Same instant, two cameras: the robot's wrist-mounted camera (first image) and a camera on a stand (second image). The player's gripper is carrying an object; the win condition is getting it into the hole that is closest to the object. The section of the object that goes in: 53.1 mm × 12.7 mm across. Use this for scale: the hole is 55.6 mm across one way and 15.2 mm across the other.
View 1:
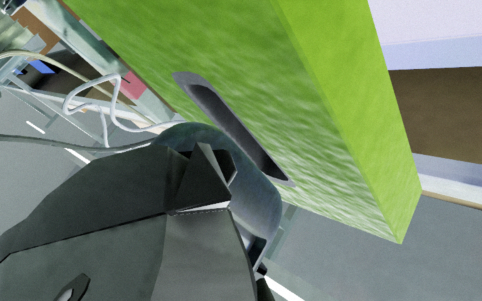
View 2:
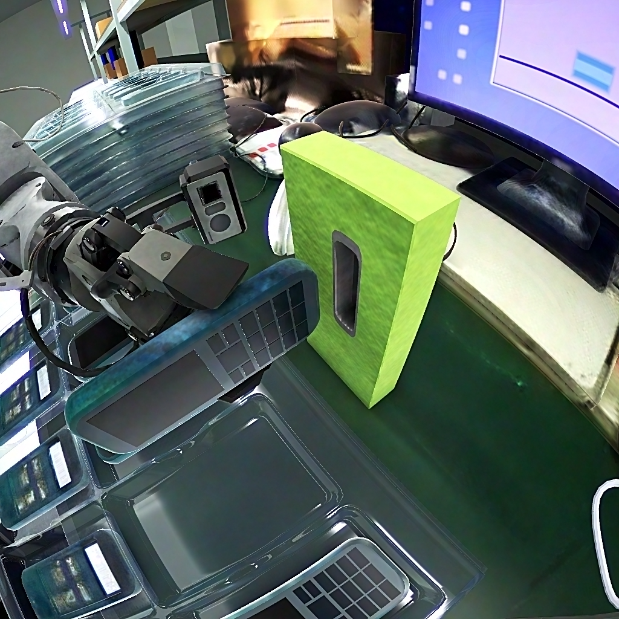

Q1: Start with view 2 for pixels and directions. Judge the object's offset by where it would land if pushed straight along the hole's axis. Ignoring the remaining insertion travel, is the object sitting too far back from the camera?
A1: Yes.

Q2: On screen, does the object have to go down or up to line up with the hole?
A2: Down

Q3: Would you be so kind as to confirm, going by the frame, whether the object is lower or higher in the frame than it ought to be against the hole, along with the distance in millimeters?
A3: Higher, 7.6 mm
